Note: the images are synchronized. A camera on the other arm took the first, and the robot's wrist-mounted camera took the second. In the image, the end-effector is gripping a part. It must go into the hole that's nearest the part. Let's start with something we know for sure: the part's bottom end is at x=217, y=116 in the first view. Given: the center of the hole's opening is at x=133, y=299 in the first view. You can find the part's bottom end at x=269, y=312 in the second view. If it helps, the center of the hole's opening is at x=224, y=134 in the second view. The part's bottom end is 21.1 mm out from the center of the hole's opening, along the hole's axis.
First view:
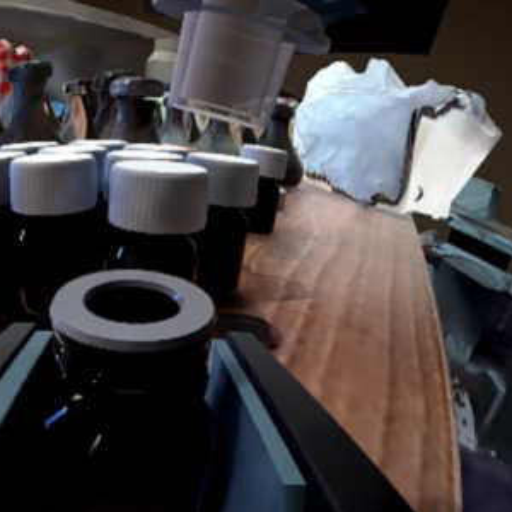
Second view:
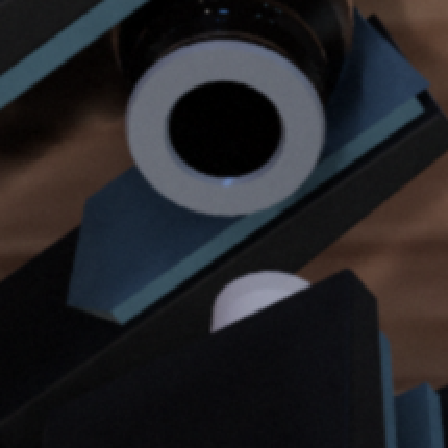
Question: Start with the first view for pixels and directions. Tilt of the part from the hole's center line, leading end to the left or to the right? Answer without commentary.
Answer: Left
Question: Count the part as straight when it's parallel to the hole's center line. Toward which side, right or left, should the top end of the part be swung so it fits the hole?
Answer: left
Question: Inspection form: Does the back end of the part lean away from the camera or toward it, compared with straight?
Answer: The back end leans 4° toward the camera.
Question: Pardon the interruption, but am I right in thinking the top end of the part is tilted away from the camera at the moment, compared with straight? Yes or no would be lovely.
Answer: No
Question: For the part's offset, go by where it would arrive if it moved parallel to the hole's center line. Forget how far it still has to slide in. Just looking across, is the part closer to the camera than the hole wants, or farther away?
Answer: farther away
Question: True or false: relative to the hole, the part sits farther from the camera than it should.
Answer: True
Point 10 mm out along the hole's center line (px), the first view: x=137, y=215
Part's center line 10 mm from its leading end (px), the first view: x=240, y=26
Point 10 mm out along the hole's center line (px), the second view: x=220, y=189
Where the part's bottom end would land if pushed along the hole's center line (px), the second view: x=273, y=185
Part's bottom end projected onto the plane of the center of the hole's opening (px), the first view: x=196, y=301
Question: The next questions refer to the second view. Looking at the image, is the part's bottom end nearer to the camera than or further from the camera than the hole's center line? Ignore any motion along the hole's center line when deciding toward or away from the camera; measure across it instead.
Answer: Further
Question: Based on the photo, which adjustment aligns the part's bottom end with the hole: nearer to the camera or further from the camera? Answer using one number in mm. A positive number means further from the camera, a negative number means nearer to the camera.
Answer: -5.5
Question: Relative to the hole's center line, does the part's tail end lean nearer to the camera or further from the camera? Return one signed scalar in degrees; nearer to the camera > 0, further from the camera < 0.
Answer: -9
